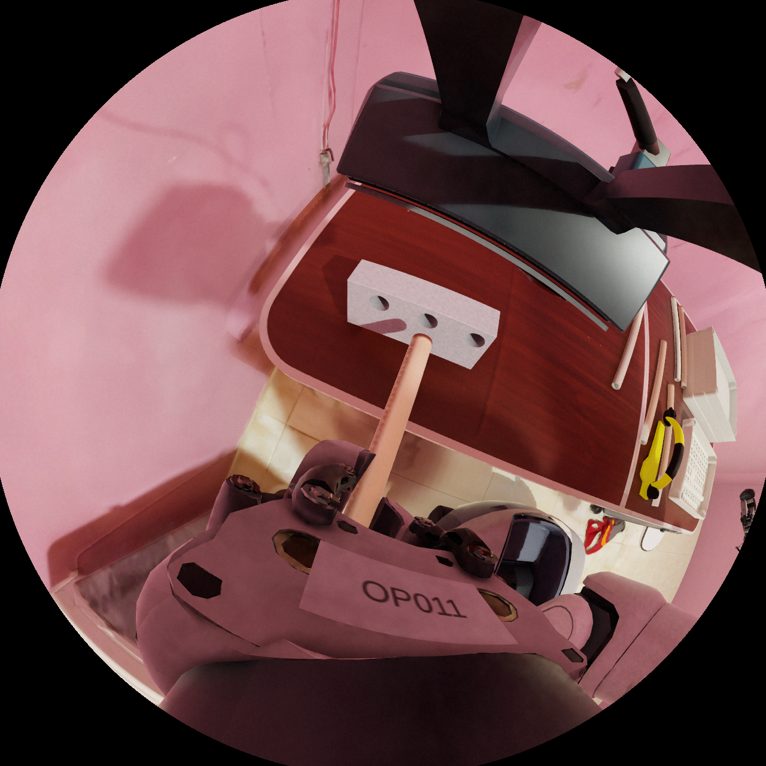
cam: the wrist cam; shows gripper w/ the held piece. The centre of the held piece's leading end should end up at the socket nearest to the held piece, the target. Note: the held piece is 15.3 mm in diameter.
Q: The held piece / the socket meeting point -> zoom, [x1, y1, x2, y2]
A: [370, 290, 510, 430]
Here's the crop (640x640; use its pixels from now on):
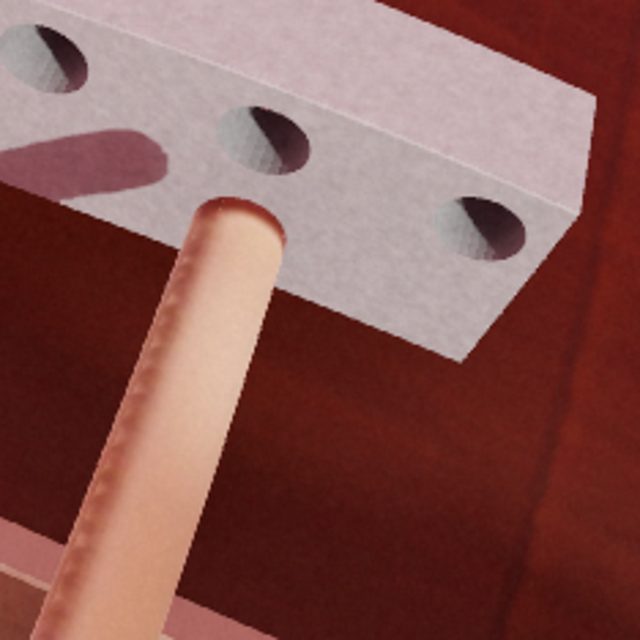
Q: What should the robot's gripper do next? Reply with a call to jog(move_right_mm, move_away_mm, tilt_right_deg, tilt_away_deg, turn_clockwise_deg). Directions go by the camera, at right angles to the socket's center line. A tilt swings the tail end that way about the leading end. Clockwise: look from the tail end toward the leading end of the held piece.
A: jog(-1.5, 5.2, -1, 6, 0)
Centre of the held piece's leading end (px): (238, 232)
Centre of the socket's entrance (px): (263, 141)
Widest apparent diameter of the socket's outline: 98 px
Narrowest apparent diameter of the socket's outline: 63 px
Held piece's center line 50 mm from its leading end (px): (147, 494)
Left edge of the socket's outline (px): (216, 124)
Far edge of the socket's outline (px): (252, 170)
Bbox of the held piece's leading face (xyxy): [192, 196, 286, 265]
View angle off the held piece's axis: 48°
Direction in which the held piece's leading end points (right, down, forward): [0.33, -0.79, 0.52]
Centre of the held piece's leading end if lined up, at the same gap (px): (223, 246)
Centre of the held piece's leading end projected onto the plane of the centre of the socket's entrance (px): (278, 125)
